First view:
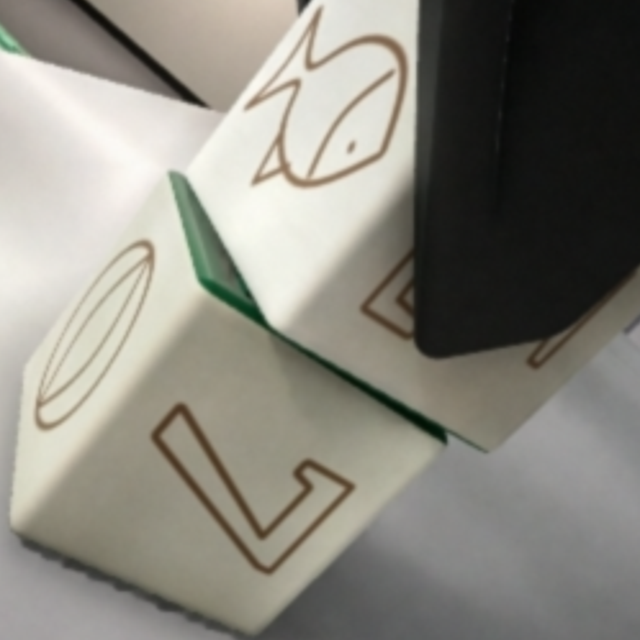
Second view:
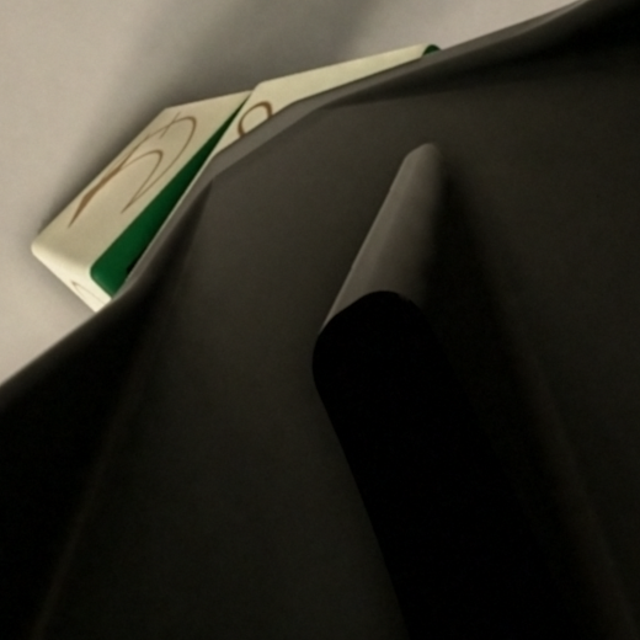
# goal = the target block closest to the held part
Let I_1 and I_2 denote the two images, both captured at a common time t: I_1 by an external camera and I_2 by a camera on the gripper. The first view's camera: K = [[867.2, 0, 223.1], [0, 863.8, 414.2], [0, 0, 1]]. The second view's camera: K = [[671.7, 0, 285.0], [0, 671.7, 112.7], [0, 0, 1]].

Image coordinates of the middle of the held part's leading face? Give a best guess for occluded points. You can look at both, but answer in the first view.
(329, 313)
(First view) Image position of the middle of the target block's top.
(303, 293)
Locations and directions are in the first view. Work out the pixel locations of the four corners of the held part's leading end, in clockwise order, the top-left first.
(177, 174), (369, 300), (492, 462), (265, 335)
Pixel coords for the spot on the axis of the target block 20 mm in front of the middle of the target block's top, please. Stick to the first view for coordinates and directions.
(445, 127)
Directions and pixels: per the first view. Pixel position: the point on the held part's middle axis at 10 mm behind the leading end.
(398, 234)
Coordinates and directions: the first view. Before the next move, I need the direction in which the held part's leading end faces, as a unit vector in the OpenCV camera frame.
[-0.61, 0.71, 0.37]
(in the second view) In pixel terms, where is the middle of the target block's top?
(259, 259)
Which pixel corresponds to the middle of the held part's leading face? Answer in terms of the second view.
(282, 250)
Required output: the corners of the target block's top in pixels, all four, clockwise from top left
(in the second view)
(259, 84), (394, 248), (260, 442), (81, 273)
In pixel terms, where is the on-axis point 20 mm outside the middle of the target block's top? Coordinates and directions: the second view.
(364, 281)
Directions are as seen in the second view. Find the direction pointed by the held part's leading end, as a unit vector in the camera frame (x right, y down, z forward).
[-0.53, 0.08, 0.85]
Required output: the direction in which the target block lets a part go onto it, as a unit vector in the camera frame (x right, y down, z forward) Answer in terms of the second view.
[-0.53, 0.08, 0.84]
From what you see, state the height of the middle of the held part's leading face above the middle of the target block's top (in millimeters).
0.2 mm
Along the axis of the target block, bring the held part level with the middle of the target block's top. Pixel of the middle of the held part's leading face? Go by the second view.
(281, 249)
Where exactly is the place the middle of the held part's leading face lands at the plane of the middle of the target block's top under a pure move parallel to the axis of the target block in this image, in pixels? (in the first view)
(328, 315)
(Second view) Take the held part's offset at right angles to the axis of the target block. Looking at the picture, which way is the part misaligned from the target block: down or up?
Up
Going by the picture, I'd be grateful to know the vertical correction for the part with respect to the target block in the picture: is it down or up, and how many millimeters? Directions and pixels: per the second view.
Down, 1.6 mm
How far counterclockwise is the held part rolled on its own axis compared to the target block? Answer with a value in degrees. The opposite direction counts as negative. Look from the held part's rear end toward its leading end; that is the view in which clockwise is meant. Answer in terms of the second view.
9.0
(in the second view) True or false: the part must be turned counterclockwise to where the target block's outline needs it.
False
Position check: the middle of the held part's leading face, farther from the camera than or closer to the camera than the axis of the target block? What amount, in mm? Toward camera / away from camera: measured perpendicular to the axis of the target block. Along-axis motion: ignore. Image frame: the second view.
Farther, 2.8 mm
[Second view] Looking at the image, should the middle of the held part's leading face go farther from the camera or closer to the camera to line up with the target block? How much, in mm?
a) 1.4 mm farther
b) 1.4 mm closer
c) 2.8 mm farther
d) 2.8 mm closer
d
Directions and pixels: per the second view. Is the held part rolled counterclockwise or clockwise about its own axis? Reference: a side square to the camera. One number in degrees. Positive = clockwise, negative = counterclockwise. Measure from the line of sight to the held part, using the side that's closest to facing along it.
23.7
